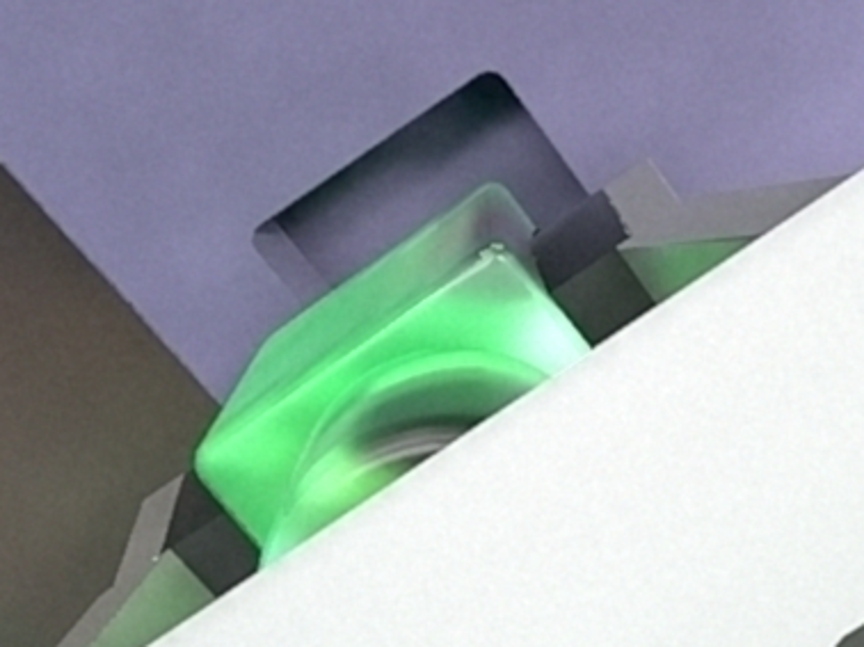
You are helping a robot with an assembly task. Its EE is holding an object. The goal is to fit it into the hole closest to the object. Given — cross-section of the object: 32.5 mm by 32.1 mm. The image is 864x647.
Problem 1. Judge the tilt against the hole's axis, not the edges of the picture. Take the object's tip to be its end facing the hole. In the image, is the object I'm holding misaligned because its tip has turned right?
Yes
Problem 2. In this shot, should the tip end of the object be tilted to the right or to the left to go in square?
It should be tilted to the left.
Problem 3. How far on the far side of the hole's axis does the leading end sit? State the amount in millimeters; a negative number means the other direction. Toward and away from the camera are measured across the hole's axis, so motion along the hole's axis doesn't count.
10.4
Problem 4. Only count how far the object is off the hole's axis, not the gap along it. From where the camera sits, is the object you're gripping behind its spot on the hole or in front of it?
Behind
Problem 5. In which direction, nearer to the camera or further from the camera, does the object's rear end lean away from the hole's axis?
Nearer
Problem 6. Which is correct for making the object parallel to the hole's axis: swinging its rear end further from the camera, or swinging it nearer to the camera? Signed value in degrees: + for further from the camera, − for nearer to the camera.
10
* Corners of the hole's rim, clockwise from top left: (243, 236), (492, 60), (661, 294), (425, 450)
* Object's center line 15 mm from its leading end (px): (462, 420)
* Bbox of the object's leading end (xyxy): [257, 170, 668, 566]
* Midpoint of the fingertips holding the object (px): (441, 383)
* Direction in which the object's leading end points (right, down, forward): [-0.02, -0.18, 0.98]
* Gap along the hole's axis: 5.9 mm
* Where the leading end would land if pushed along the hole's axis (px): (462, 350)
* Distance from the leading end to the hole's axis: 10.4 mm
